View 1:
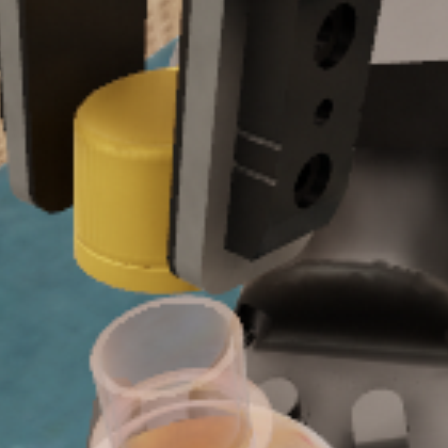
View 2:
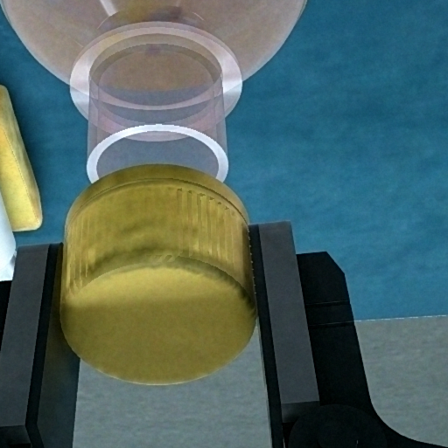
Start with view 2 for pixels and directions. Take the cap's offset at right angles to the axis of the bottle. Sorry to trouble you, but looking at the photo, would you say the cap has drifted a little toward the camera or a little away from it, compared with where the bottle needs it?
toward
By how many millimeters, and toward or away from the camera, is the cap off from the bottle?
4.5 mm toward the camera.
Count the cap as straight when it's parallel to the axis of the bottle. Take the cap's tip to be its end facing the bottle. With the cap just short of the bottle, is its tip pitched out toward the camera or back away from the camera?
Back away from the camera
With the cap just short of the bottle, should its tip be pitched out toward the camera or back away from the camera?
Out toward the camera
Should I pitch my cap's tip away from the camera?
No.
